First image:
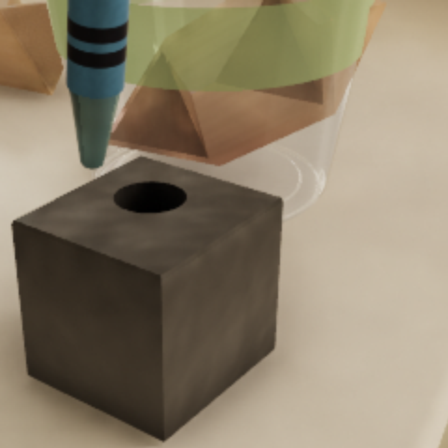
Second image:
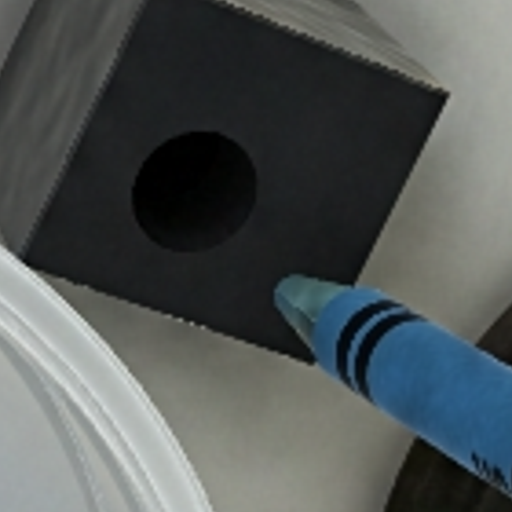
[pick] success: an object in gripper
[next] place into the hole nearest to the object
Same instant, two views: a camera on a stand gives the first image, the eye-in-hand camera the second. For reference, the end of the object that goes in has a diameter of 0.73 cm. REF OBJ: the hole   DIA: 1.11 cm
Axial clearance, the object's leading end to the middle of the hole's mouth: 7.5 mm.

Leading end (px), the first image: (91, 164)
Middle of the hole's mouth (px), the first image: (150, 197)
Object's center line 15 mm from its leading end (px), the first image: (95, 68)
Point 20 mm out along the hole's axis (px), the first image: (147, 67)
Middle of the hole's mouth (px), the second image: (195, 192)
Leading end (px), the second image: (290, 293)
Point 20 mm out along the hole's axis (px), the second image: (259, 284)
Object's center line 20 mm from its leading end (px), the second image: (396, 359)
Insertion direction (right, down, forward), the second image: [-0.33, -0.27, 0.91]
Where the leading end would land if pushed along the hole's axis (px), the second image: (266, 258)
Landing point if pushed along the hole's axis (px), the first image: (94, 211)
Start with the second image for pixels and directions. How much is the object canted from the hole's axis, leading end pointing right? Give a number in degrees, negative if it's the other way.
-8
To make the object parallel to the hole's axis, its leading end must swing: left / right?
Right
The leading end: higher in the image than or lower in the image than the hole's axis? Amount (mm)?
7 mm lower
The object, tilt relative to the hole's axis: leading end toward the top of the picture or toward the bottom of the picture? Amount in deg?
7 degrees down
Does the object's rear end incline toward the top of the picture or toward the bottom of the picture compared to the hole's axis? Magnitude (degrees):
7 degrees up
